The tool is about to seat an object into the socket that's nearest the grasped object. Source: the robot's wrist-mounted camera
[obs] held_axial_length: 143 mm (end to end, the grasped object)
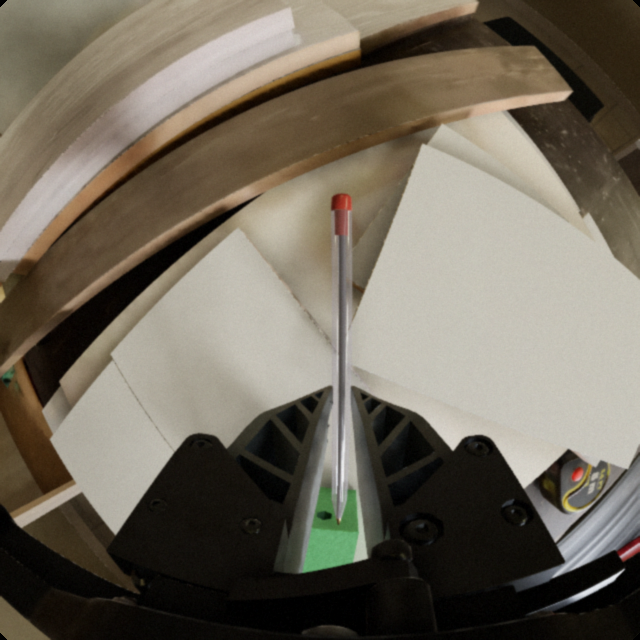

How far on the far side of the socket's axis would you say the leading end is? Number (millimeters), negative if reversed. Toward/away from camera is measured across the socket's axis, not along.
-7.8
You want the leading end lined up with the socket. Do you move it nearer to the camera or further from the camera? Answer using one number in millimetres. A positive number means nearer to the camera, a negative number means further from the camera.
-7.8
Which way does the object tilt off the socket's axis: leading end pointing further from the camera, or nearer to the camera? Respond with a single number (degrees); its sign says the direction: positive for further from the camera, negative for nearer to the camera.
12.1
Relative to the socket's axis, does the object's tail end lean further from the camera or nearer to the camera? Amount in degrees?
12.1° nearer
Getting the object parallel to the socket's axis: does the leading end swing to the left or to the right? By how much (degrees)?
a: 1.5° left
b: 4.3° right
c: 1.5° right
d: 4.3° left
d
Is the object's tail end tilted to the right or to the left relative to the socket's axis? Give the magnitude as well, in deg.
4.3° left
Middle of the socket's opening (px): (324, 515)
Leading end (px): (338, 524)
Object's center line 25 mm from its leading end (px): (339, 489)
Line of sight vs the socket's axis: 54.4°
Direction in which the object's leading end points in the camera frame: [0.01, 0.98, 0.19]
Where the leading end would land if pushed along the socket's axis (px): (338, 525)
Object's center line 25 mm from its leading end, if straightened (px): (344, 482)
